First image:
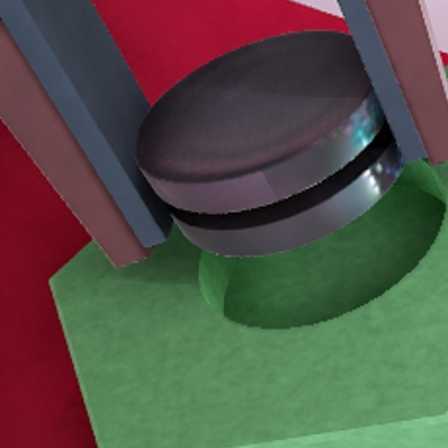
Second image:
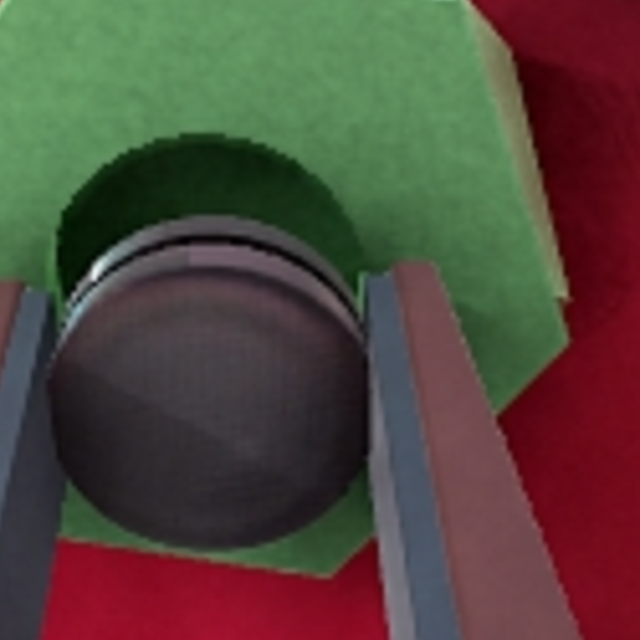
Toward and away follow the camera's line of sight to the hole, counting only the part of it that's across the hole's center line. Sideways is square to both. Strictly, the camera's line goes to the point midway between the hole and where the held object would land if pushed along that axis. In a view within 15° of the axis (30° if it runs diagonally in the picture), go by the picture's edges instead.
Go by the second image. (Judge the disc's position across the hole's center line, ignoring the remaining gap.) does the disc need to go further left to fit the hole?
yes
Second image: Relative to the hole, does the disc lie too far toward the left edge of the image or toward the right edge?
It lies too far toward the right edge.
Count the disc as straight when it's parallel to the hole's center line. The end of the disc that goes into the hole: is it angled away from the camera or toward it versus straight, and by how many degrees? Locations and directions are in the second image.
Toward the camera, 1.8°
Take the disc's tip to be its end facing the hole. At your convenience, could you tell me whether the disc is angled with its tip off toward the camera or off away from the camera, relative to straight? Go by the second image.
Toward
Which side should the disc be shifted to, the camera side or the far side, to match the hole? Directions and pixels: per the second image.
The camera side, 4.9 mm.
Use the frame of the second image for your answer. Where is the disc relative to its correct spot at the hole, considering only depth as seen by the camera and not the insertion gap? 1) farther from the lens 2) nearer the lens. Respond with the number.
1
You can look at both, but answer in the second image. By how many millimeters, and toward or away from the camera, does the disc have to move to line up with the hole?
4.9 mm toward the camera.
